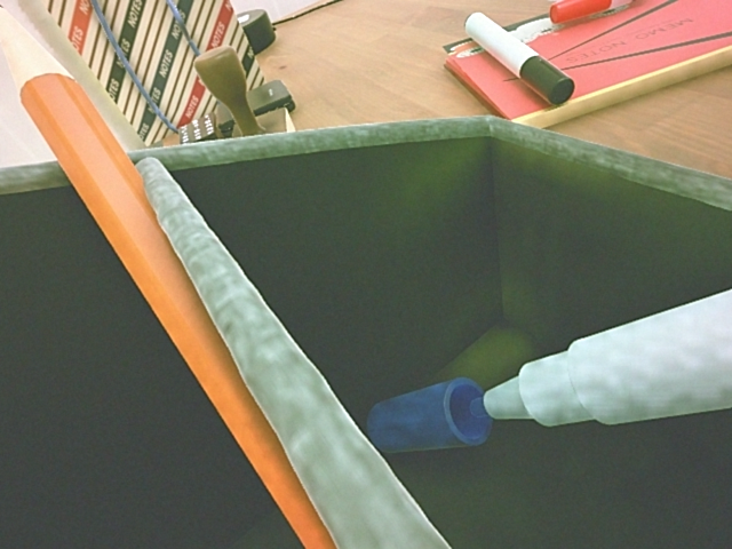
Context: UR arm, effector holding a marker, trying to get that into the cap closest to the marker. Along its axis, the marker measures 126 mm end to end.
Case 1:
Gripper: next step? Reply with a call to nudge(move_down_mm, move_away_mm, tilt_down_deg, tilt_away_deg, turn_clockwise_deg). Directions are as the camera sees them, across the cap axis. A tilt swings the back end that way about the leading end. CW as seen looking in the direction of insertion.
nudge(0.1, 0.4, 1, 0, 0)
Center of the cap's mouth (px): (469, 410)
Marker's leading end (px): (474, 408)
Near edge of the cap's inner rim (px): (450, 413)
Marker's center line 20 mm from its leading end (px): (549, 391)
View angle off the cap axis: 46°
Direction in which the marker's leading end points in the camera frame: [-0.52, 0.41, 0.75]
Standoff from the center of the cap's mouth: 1.9 mm
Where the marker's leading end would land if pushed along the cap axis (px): (468, 410)
